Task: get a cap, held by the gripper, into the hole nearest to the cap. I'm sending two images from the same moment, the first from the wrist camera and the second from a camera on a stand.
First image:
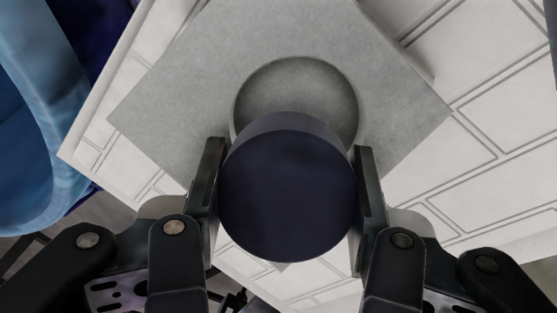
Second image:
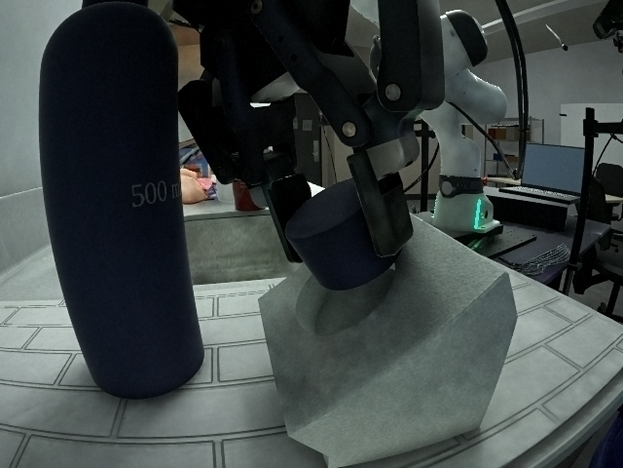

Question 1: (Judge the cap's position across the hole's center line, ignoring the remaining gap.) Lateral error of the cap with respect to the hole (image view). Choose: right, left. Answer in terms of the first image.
Left
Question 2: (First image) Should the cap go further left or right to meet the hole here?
right
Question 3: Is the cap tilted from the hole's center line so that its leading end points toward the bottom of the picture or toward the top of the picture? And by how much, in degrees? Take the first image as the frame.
up, 3°
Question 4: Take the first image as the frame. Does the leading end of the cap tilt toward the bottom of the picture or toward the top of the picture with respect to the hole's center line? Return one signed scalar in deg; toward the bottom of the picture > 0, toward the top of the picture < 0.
-3
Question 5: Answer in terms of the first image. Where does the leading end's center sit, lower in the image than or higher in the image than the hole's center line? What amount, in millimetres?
lower, 15.5 mm
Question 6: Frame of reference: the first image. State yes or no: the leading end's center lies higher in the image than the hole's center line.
no
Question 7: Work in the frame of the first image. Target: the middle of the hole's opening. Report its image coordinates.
[297, 125]
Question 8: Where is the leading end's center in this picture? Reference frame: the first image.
[287, 170]
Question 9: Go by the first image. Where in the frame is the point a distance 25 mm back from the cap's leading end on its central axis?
[286, 197]
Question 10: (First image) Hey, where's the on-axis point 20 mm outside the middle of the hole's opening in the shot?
[300, 137]
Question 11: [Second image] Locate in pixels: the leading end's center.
[359, 255]
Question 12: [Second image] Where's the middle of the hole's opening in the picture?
[342, 285]
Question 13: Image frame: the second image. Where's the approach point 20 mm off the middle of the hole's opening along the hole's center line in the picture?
[316, 252]
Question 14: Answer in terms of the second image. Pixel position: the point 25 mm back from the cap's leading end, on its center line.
[331, 209]
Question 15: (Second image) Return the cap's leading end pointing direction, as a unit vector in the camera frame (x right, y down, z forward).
[0.50, 0.76, 0.41]
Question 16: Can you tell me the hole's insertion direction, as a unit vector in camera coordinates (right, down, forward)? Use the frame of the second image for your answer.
[0.55, 0.72, 0.43]
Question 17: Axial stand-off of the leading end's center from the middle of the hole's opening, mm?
1.5 mm
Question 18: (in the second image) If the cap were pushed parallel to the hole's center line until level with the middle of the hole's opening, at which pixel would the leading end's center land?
[361, 258]
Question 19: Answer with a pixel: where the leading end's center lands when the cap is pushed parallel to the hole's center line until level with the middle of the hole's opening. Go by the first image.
[287, 168]
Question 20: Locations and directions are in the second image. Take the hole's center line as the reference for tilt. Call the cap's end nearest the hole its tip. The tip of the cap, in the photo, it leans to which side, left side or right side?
left
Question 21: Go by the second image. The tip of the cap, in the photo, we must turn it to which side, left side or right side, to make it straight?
right
